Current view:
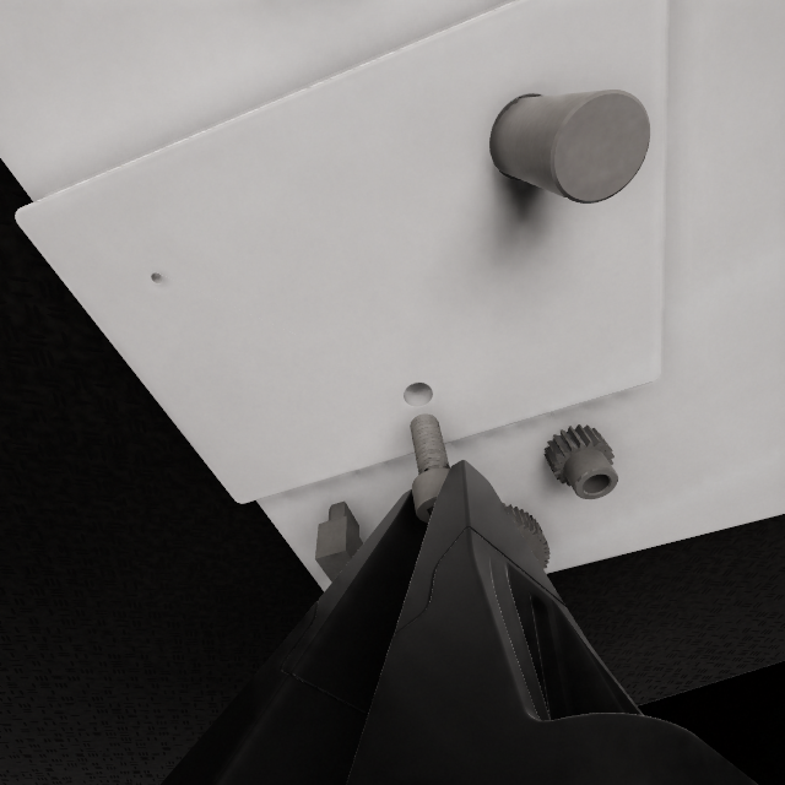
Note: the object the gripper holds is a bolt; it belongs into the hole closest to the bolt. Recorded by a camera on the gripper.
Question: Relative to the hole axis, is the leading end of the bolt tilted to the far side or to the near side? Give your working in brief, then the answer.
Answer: If it were straight, the bolt would be seen about 38° from end-on
It's seen about 48° from end-on
Its back end leans 48 - 38 = 10° to the far side, so its leading end points to the near side
=> near side

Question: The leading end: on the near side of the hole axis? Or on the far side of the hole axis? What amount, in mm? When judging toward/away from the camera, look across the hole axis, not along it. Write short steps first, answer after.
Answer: Leading end at (424, 423), hole at (418, 395)
Gap along the axis ≈ 14.9 mm
Pushed straight in, it lands at (418, 395)
Its miss has a component of 0.1 px to the far side
Scale that way ≈ 2.64 px/mm
Offset = 0.1 / 2.64 = 0.0 mm
=> 0.0 mm

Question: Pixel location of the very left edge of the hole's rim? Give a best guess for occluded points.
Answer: (404, 398)

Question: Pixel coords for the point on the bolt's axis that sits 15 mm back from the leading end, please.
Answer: (433, 466)

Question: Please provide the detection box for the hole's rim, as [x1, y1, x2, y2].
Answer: [403, 382, 432, 407]

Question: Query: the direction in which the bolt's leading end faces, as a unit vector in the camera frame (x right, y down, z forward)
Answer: [-0.10, -0.67, 0.73]

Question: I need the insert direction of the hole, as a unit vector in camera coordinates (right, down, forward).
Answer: [-0.07, -0.54, 0.84]

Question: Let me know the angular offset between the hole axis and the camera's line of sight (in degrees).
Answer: 34

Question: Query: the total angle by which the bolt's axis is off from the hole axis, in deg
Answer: 10
